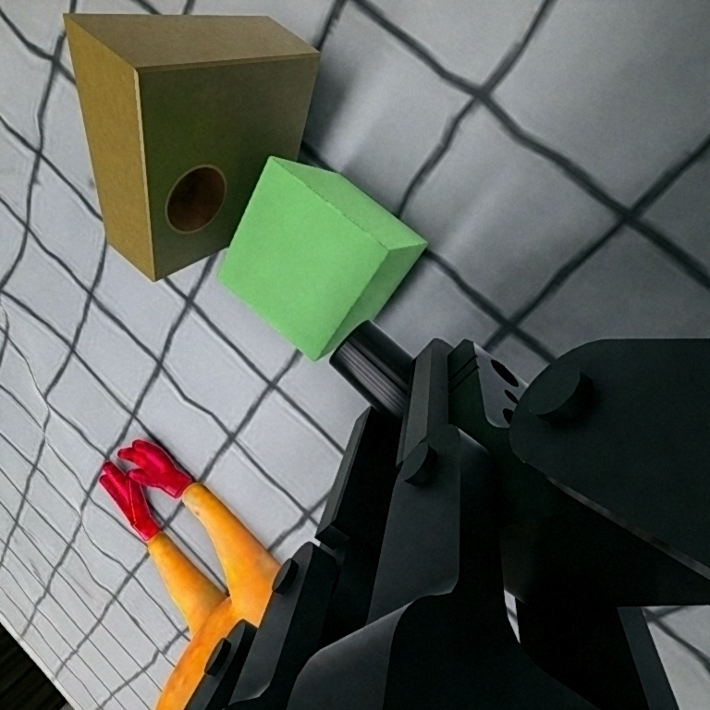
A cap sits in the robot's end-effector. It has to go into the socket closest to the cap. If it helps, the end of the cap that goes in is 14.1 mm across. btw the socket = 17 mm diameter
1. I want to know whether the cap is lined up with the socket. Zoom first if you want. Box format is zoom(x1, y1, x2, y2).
zoom(100, 60, 490, 450)
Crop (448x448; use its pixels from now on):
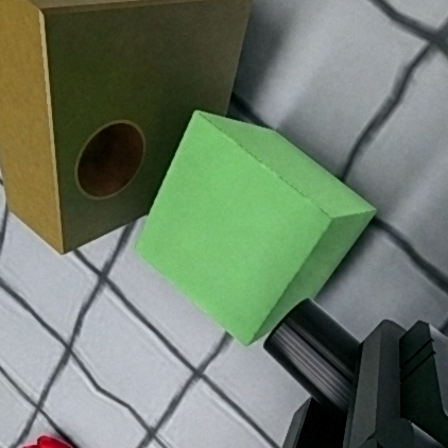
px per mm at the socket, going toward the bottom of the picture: 4.8
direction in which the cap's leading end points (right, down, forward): [-0.73, -0.68, 0.09]
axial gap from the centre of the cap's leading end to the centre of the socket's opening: 49.9 mm
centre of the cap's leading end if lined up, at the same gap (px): (294, 308)
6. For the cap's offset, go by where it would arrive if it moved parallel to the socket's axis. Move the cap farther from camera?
No
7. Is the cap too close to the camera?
No.
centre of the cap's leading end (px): (285, 321)
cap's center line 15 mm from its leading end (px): (341, 373)
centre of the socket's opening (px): (112, 161)
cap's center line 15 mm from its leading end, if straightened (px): (344, 369)
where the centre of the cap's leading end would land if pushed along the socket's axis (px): (105, 175)
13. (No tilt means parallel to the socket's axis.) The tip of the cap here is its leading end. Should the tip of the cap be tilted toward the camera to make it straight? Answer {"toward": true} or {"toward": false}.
{"toward": false}
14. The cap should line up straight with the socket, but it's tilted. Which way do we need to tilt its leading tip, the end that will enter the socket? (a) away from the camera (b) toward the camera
a
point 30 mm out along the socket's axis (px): (218, 247)
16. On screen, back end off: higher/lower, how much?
Lower, 4°
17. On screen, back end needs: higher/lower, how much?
Higher, 4°
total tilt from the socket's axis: 4°
